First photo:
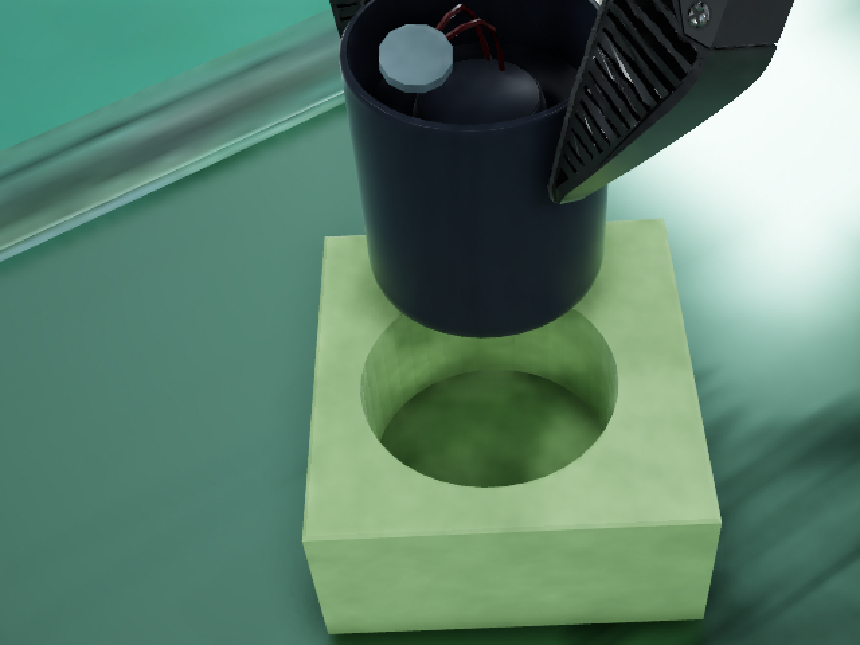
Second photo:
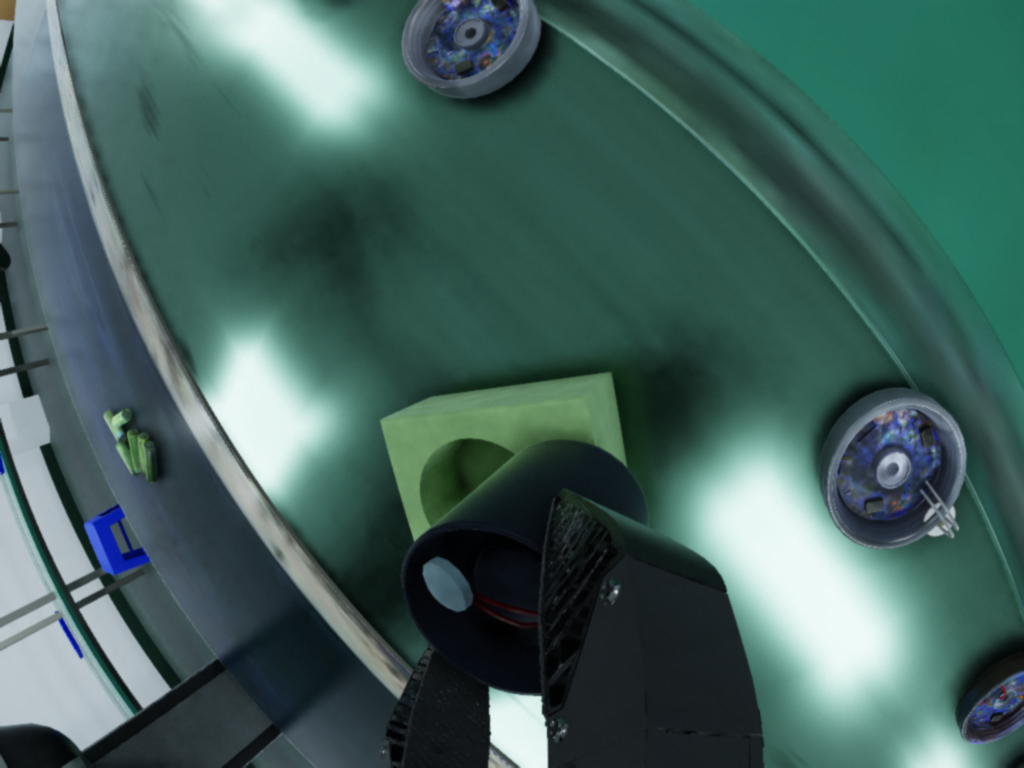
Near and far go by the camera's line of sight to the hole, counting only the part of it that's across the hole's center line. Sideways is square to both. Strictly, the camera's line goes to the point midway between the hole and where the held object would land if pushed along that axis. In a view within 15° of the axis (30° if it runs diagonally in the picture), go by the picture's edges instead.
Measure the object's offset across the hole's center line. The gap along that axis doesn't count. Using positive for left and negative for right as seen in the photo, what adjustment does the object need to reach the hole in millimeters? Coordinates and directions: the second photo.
+28.8 mm

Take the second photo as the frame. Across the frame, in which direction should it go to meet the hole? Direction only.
left

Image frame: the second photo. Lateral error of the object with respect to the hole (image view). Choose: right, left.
Right

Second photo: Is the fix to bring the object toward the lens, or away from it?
Away from the lens, 29.8 mm.

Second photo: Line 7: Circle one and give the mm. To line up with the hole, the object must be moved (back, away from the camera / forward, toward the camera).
Back, away from the camera, 29.8 mm

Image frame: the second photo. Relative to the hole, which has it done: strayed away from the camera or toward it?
toward
